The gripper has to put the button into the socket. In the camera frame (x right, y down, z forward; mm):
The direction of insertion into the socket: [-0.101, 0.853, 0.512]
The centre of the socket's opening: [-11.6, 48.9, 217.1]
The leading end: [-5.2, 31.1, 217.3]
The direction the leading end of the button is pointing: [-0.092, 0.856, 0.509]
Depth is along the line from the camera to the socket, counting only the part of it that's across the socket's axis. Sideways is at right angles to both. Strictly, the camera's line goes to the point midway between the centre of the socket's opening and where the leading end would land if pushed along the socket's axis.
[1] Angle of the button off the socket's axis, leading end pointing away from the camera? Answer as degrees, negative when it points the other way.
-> 0
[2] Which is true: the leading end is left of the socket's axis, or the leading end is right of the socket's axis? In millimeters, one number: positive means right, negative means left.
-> 4.5
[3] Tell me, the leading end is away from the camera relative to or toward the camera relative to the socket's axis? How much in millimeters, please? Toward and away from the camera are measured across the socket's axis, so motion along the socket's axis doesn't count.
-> away, 9.5 mm
